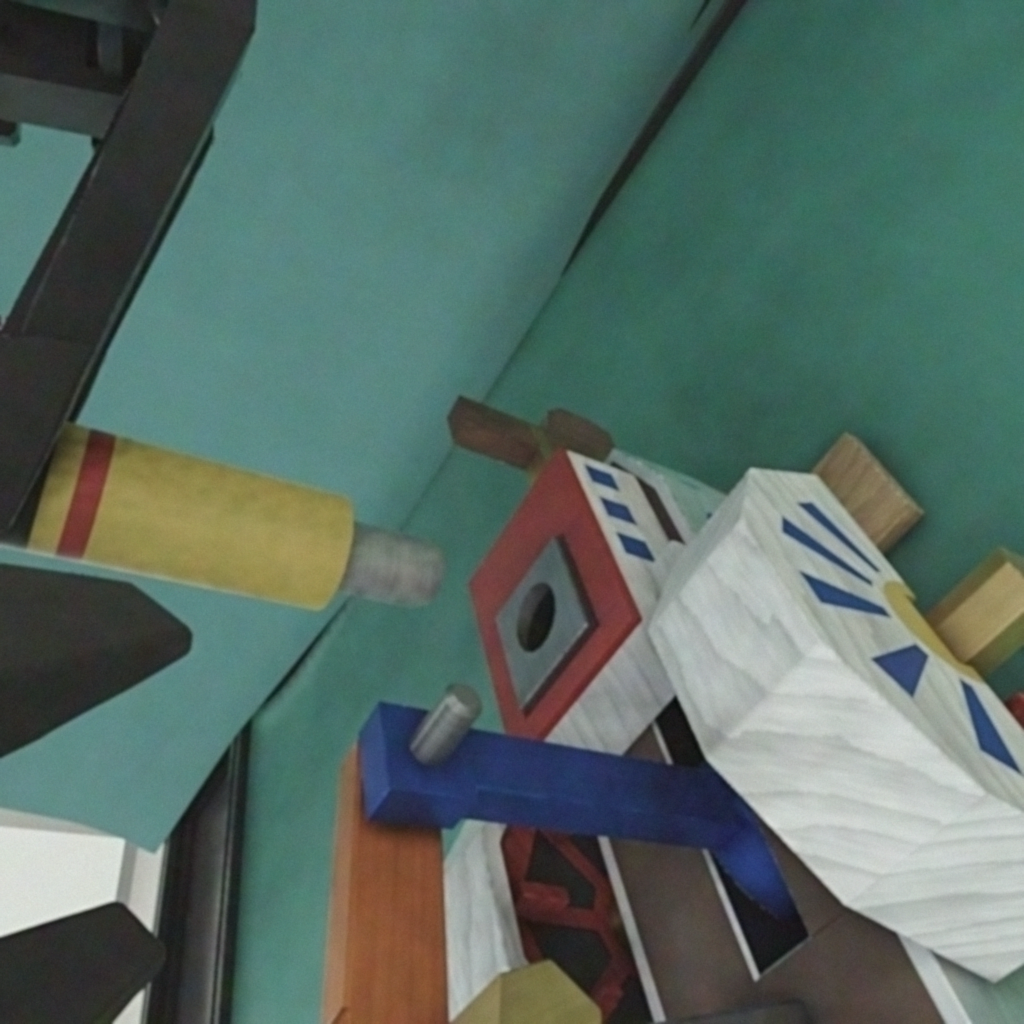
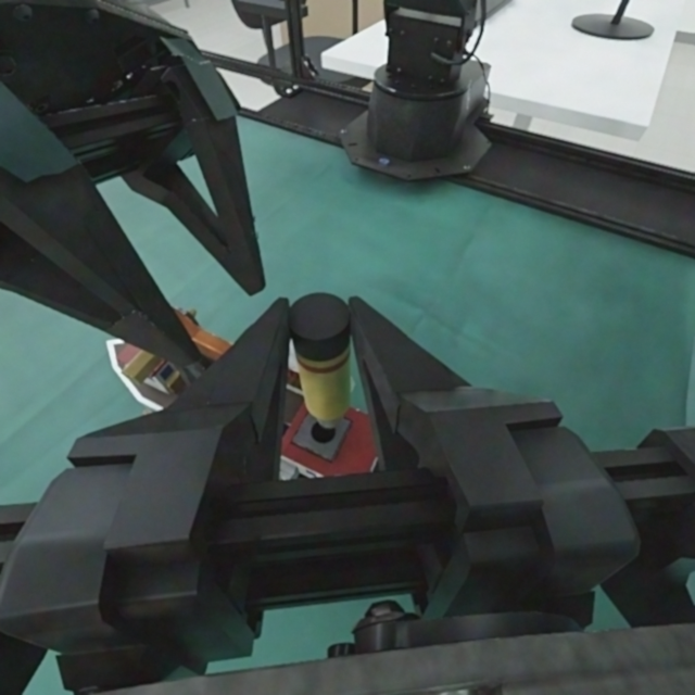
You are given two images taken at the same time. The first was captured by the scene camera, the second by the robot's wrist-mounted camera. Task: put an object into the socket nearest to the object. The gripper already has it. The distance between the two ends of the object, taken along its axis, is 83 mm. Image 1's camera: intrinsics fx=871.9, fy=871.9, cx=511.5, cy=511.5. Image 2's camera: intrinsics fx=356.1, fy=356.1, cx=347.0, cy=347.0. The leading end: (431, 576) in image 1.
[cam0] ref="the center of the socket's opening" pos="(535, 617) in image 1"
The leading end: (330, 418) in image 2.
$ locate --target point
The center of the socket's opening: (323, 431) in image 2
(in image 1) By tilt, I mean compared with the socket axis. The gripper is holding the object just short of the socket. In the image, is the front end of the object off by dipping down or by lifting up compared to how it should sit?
up

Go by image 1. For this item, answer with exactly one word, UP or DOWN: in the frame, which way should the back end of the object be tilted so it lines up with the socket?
UP

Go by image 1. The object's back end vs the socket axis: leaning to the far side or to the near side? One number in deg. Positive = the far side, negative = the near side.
0

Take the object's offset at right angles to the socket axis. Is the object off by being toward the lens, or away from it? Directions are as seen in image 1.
Away from the lens, 5 mm.

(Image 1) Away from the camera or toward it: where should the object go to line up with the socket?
Toward it

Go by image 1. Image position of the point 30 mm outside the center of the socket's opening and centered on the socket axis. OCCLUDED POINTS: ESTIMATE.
(403, 582)

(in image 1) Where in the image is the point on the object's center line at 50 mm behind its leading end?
(172, 515)

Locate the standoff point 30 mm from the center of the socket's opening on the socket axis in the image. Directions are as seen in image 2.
(320, 409)

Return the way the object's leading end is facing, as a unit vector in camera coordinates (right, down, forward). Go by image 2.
[0.01, 0.59, 0.81]

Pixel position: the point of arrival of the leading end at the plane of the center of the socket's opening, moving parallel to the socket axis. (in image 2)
(332, 433)

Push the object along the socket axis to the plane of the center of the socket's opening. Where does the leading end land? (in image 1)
(527, 602)

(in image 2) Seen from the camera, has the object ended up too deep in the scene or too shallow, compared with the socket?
Too shallow

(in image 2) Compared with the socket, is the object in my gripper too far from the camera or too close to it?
It's too close to the camera.
